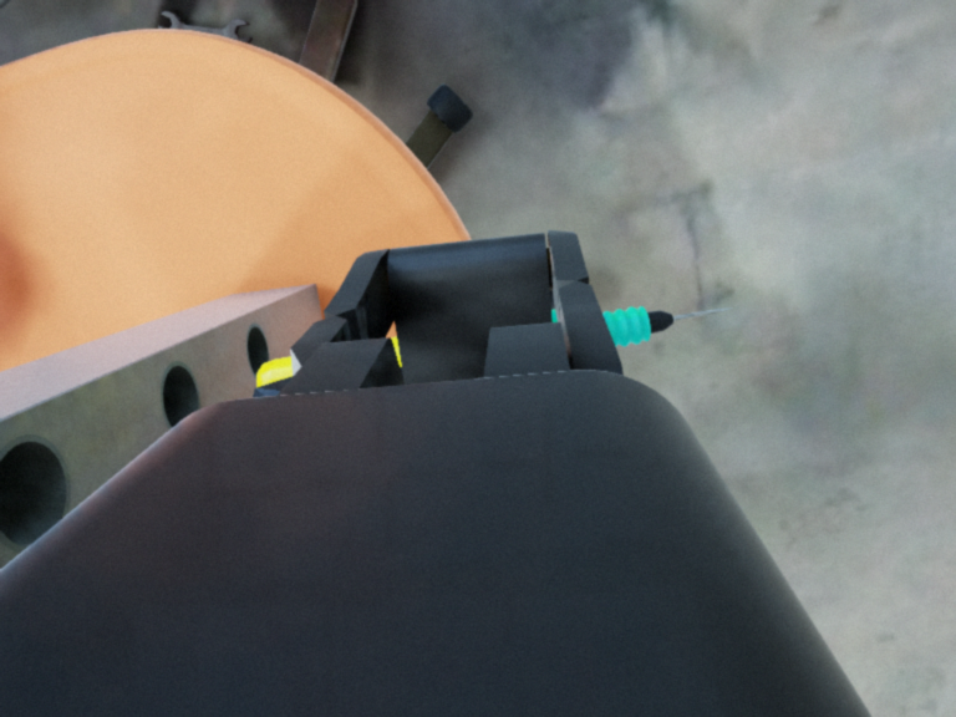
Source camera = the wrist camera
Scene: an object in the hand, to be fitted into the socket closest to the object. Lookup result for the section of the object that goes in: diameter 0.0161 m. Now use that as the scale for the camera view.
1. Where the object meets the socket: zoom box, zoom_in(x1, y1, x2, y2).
zoom_in(120, 290, 330, 500)
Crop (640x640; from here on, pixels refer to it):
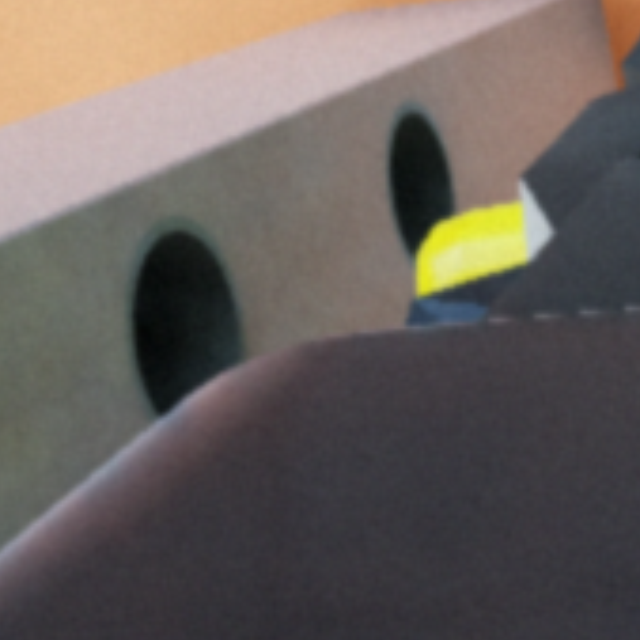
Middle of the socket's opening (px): (189, 336)
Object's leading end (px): (428, 309)
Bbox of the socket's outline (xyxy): [133, 230, 240, 441]
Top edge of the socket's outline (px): (177, 230)
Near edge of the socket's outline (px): (134, 342)
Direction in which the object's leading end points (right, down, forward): [-0.98, 0.17, -0.09]
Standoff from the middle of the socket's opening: 23.5 mm
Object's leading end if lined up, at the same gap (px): (444, 306)
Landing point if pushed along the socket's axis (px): (167, 339)
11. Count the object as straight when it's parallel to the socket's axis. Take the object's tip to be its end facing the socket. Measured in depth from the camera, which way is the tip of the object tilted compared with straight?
Toward the camera
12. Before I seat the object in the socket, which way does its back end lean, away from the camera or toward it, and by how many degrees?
Away from the camera, by 8 degrees.
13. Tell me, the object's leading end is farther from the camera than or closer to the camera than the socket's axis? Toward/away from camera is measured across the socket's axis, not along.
Closer
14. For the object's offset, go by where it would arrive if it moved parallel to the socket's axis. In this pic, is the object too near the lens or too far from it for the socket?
Too near
